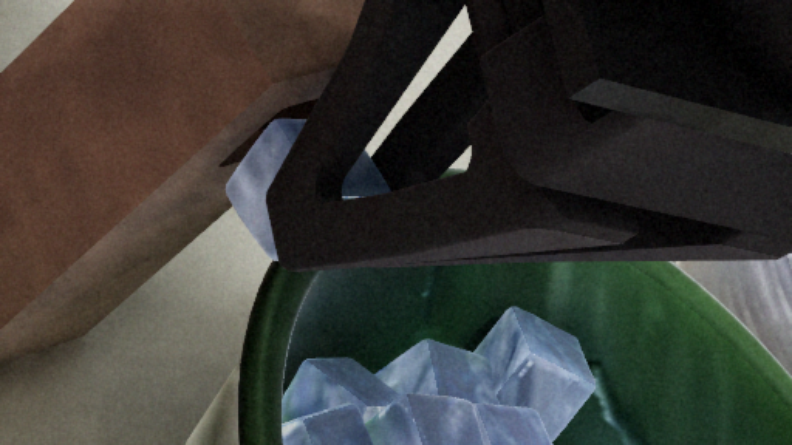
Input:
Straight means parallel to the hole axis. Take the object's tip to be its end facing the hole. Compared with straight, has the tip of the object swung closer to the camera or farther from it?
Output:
farther

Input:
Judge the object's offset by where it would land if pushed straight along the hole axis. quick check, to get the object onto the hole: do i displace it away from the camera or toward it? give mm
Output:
away from the camera, 2.6 mm

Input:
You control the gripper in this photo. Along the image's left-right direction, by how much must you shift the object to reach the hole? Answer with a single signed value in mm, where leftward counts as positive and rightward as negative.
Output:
-1.8 mm

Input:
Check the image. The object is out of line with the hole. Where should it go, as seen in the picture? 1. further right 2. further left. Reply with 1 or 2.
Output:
1
